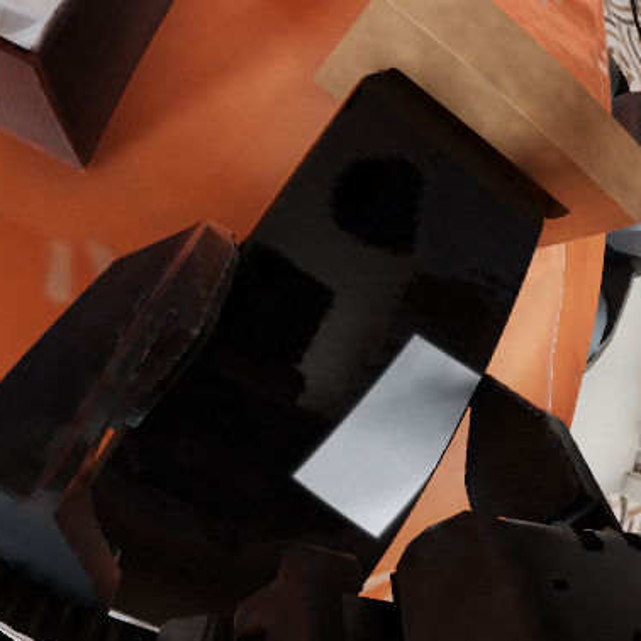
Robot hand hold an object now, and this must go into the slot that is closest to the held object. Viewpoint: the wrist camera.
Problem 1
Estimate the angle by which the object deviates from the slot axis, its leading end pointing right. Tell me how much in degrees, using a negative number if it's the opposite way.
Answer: 2.3
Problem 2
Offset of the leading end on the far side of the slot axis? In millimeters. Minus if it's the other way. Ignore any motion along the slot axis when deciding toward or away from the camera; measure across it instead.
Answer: -2.4
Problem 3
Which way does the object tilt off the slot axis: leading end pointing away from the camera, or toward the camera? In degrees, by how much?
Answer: toward, 2.2°
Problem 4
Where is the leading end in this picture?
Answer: [465, 144]
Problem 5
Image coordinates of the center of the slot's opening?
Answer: [481, 152]
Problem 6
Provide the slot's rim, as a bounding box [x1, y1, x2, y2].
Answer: [374, 64, 573, 220]
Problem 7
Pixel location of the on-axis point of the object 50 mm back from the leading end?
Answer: [386, 294]
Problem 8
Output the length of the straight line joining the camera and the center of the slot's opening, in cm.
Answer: 13.6 cm
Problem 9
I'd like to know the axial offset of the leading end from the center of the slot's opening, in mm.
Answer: 1.2 mm
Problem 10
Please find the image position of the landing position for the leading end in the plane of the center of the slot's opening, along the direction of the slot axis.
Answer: [466, 141]
